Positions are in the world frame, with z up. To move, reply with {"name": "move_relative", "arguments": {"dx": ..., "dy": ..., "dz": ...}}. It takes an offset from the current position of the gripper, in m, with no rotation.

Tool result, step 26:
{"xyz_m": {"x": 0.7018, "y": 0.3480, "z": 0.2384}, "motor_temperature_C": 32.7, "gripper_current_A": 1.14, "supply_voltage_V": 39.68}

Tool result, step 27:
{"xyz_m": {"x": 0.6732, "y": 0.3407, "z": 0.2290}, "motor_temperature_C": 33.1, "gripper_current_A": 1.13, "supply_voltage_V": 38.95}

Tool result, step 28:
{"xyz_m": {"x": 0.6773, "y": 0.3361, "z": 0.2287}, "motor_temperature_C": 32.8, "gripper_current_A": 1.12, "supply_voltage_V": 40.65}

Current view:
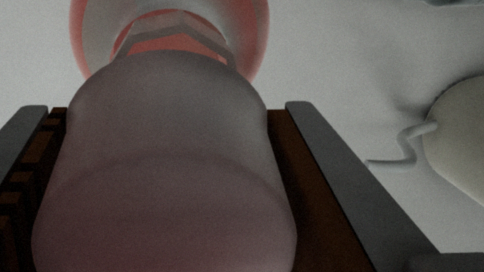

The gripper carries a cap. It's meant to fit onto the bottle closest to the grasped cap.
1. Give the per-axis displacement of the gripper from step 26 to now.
{"x": -0.0245, "y": -0.0119, "z": -0.0097}
